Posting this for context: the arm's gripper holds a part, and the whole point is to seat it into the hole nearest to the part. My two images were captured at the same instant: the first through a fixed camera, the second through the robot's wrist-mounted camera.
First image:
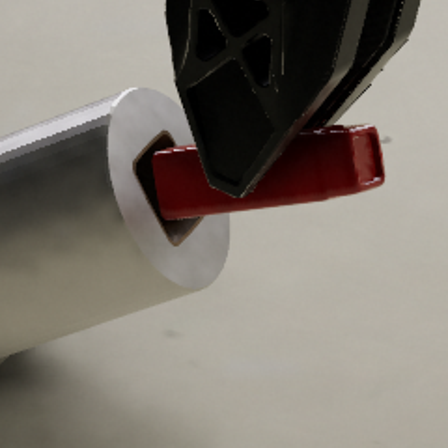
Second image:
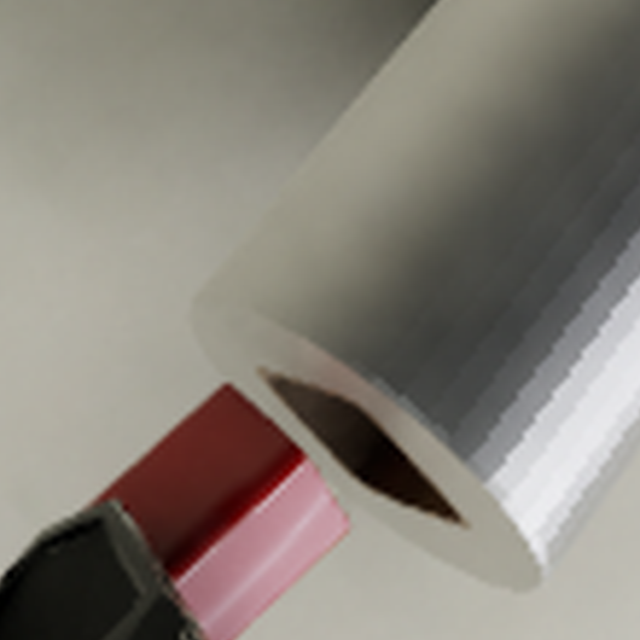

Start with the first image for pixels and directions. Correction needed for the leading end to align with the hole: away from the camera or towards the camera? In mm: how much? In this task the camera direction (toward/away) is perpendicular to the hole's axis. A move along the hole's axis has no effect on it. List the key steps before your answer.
The first image: leading end at (174, 182), hole at (170, 187)
The second image: leading end at (289, 453), hole at (360, 447)
Let g be the gap along the axis, d the offset away from the first image's camera, and s the offset downward in the first image
s ≈ -0.5 mm
In the first image it looks 0.8 mm out along the axis: 0.86 g + 0.51 d = 0.8
In the second image it looks -3.8 mm across the axis (right is positive): 0.66 d - 0.75 s = -3.8
Solving: g = 4.7 mm, d = -6.3 mm
Answer: Away, 6.3 mm
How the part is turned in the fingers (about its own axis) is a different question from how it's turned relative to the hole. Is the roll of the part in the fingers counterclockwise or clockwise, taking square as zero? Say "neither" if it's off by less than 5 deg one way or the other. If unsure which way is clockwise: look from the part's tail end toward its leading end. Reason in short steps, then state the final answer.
Across its leading end, its midline runs from (168, 148) to (179, 217)
Square in the fingers, that would run from (165, 149) to (182, 216)
So it's rolled about 9° clockwise
Answer: Clockwise
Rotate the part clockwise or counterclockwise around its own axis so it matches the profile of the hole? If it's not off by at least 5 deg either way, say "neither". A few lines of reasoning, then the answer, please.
Across its leading end, its midline runs from (168, 148) to (179, 217)
Matched to the hole, that would run from (162, 151) to (185, 214)
So it's rolled about 17° clockwise
Answer: Counterclockwise
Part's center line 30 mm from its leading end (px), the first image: (339, 161)
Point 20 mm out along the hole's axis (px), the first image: (275, 150)
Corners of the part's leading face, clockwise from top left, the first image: (149, 153), (186, 143), (198, 212), (161, 222)
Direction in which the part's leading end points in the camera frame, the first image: [-0.85, 0.10, 0.51]
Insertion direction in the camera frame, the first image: [-0.83, 0.28, 0.48]
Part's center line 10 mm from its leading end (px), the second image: (182, 551)
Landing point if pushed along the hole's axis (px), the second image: (329, 400)
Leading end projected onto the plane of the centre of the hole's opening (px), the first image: (149, 191)
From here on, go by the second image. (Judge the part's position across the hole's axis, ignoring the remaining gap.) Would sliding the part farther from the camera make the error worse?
No
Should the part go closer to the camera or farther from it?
Farther
